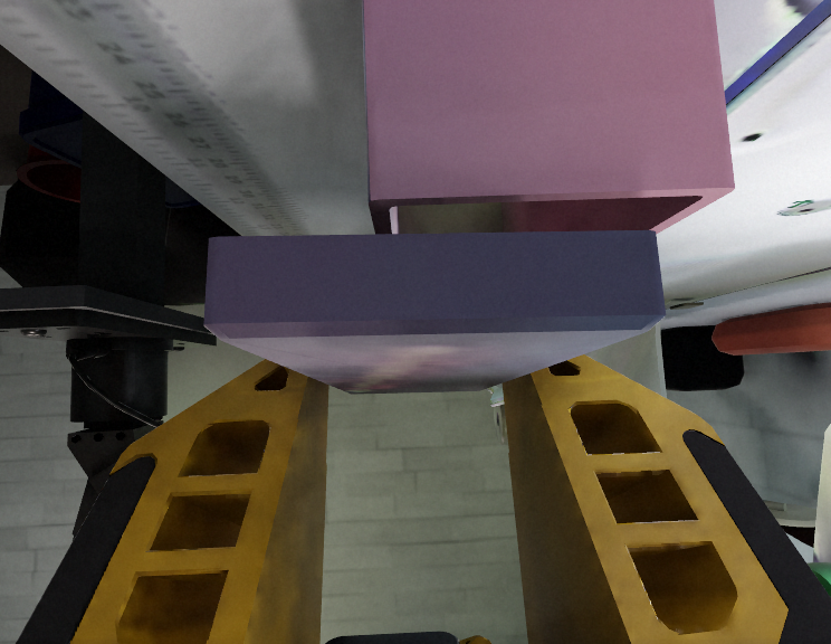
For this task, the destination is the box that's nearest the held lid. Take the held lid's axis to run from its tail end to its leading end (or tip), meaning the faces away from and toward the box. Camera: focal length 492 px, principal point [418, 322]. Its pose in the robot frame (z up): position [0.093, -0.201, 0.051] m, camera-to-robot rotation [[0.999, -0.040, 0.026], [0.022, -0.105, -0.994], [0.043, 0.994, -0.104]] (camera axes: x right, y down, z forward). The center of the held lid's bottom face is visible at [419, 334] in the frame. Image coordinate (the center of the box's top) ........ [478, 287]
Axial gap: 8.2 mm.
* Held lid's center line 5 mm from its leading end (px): [420, 362]
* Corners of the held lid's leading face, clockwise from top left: [204, 236], [660, 229], [481, 361], [348, 364]
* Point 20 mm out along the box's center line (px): [485, 398]
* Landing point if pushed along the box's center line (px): [417, 288]

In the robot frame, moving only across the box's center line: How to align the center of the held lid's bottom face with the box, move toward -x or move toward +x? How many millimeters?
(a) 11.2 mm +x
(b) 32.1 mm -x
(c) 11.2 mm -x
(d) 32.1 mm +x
a

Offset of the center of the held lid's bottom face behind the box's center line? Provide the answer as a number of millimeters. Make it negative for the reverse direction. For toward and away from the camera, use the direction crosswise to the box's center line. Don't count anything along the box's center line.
-2.5

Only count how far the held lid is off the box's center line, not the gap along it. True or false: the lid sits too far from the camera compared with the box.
False

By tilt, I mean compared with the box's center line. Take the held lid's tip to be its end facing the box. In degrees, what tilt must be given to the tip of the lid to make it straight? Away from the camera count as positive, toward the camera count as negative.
-5°

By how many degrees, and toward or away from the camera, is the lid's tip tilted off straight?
5 degrees, away from the camera.

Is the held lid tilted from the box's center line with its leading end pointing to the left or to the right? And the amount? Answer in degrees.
Right, 1°

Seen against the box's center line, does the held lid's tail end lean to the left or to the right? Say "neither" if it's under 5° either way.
neither

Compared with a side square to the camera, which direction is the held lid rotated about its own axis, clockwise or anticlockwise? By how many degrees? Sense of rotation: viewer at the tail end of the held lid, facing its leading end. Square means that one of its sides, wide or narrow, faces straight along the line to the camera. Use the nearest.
Clockwise, 2°

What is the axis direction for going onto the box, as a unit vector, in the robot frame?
[0.00, 0.00, -1.00]

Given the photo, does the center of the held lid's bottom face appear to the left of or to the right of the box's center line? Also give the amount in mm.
Left, 11.0 mm

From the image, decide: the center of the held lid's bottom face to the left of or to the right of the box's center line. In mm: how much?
Left, 11.0 mm

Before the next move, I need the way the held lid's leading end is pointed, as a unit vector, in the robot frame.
[0.02, -0.08, -1.00]

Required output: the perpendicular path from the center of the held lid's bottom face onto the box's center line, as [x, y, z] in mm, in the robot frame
[11.2, -1.4, 0.0]
